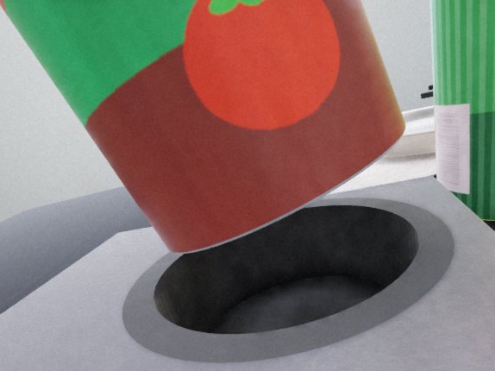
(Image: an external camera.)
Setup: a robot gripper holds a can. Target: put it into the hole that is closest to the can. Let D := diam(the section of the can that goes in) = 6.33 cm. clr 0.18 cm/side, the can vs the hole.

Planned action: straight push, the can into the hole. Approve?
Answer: Not yet. Swing the can's tail end 14 degrees right and 3 degrees toward the camera, pivoting on its leading end. Move the can 3.7 mm left and 3.6 mm toward the camera. Then push it straight in.

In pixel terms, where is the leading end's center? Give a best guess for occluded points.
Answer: [281, 182]

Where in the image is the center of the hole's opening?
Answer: [282, 250]

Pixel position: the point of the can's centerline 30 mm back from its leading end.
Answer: [219, 63]

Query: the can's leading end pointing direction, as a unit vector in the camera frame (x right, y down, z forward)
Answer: [0.45, 0.83, 0.34]

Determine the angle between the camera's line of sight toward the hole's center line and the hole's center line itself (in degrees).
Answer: 67 degrees

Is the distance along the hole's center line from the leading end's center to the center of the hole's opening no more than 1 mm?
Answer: no

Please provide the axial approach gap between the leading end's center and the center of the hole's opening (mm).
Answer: 16.6 mm

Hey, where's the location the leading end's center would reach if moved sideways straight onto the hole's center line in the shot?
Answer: [267, 189]

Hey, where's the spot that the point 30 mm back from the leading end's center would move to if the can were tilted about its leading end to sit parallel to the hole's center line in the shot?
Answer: [250, 49]
